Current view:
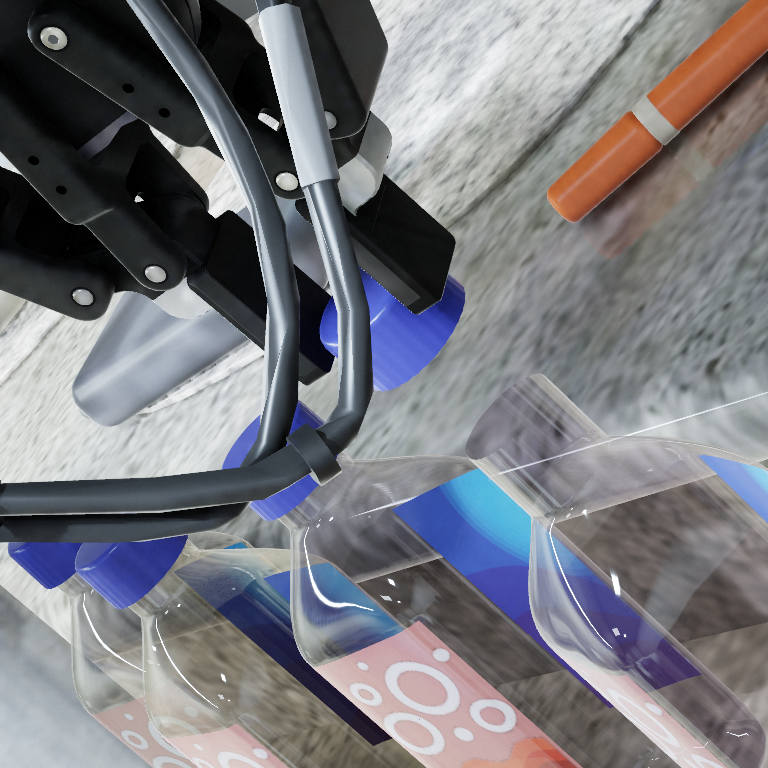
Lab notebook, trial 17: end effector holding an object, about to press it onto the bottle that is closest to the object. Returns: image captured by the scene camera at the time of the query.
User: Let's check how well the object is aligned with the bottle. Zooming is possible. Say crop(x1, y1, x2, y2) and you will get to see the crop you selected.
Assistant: crop(280, 250, 610, 580)
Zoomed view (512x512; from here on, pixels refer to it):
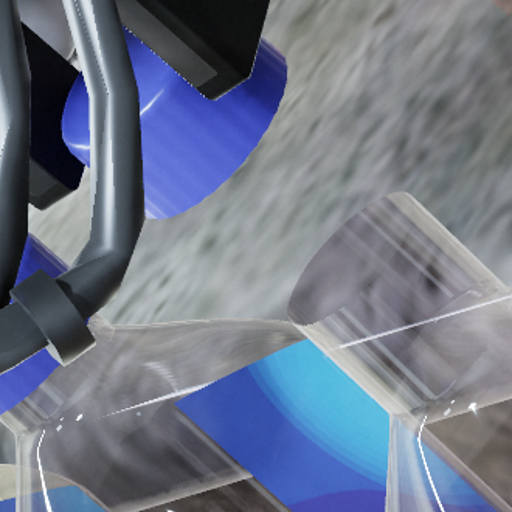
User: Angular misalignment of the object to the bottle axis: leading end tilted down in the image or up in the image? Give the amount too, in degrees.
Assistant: Up, 3 deg
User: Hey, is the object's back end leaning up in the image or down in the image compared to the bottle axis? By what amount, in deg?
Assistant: Down, 3 deg
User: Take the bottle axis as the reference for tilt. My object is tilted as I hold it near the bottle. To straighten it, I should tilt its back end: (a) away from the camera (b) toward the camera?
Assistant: a
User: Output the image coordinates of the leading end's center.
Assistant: (211, 132)
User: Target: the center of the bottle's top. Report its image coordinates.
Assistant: (351, 258)
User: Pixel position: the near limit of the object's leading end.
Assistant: (243, 162)
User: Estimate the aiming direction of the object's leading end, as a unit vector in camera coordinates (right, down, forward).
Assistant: [0.71, 0.58, 0.40]
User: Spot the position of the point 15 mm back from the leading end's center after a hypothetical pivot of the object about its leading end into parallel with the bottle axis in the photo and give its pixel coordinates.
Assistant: (138, 64)
